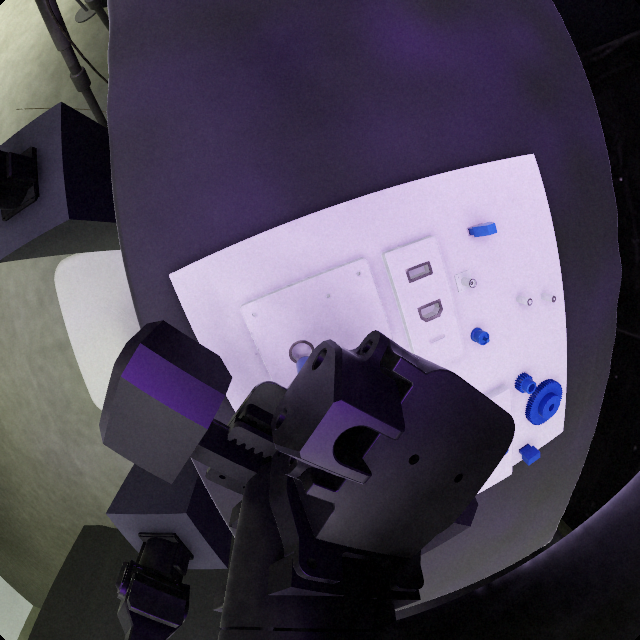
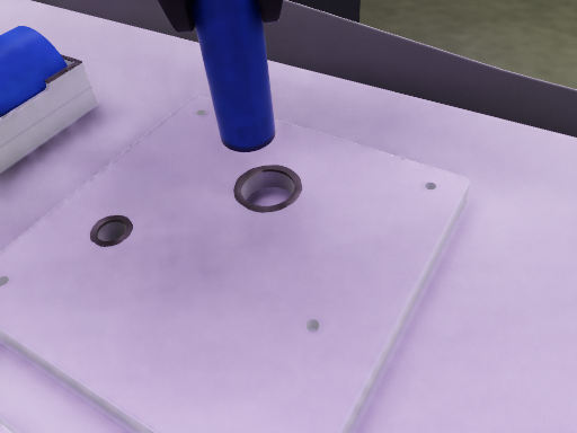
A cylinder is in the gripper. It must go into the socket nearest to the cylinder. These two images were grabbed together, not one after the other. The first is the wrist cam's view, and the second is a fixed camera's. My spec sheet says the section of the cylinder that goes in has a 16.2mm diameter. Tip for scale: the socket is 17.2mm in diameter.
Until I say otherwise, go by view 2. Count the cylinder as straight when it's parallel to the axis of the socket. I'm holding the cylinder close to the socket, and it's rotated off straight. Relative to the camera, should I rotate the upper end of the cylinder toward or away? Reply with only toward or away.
away

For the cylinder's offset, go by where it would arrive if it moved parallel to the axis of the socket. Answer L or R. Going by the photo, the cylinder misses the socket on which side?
L

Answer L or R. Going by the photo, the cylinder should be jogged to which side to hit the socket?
R

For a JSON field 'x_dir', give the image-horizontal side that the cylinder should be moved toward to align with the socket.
right

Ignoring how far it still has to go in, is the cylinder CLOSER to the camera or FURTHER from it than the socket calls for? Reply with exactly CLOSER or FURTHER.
FURTHER

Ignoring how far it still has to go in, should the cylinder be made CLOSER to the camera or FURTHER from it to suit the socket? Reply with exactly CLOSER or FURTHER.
CLOSER

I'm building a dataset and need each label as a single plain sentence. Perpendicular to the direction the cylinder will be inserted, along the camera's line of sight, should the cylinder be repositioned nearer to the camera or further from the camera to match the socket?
It should be repositioned nearer to the camera.
